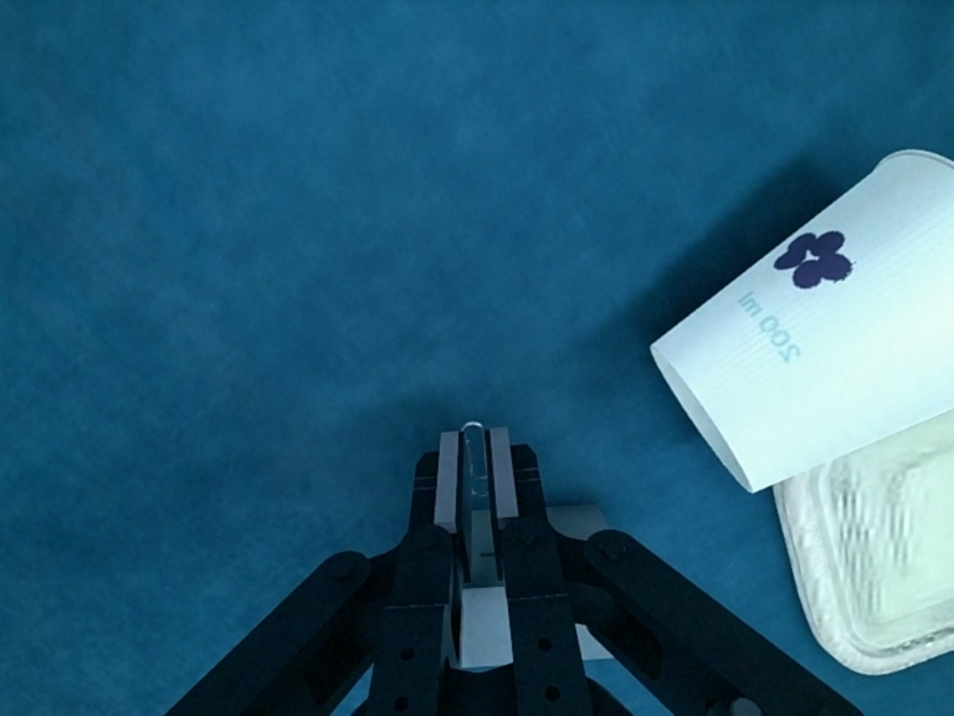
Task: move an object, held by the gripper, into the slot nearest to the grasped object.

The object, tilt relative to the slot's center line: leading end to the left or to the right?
Right

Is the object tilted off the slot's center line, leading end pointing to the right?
Yes

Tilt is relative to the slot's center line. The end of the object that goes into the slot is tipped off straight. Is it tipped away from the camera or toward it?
away

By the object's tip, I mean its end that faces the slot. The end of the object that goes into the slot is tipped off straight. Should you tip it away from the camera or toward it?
toward

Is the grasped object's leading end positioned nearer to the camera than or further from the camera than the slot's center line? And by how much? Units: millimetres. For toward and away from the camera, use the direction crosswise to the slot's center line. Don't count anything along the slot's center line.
Nearer, 0.3 mm

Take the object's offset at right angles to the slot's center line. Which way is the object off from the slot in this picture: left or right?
left

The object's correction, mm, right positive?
3.4 mm

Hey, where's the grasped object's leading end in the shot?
(482, 495)

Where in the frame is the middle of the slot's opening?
(494, 554)

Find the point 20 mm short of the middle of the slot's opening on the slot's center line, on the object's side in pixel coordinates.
(493, 498)

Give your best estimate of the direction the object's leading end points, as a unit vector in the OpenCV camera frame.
[0.10, 0.85, 0.51]

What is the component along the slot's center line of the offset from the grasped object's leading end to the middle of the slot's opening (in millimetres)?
21.2 mm

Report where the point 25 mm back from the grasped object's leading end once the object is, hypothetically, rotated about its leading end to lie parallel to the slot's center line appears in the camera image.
(481, 421)

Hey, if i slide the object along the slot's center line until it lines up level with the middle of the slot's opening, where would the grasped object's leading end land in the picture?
(483, 554)
